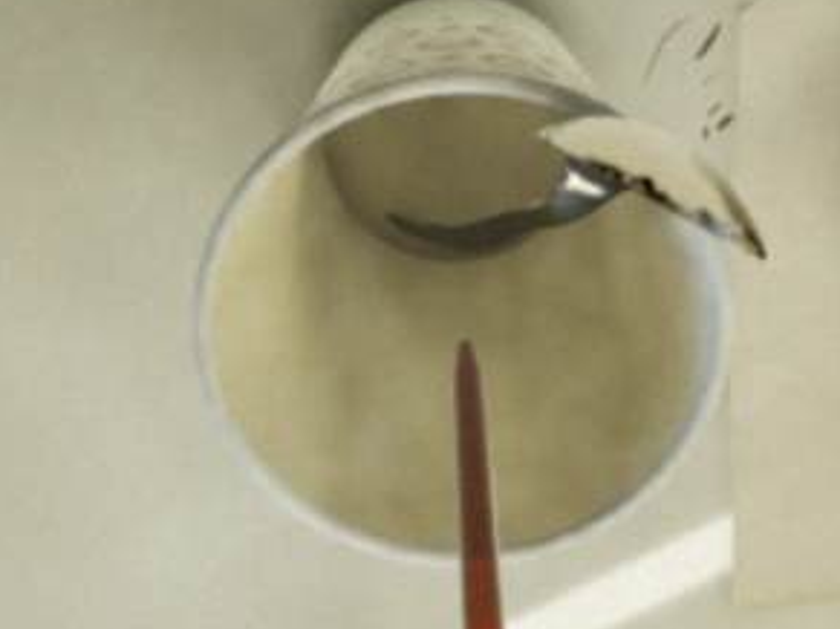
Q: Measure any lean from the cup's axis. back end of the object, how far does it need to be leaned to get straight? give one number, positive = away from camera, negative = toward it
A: -3.6°
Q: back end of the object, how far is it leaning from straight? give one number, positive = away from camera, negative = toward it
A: +3.6°
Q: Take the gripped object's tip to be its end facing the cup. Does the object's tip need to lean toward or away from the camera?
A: It needs to lean away from the camera.
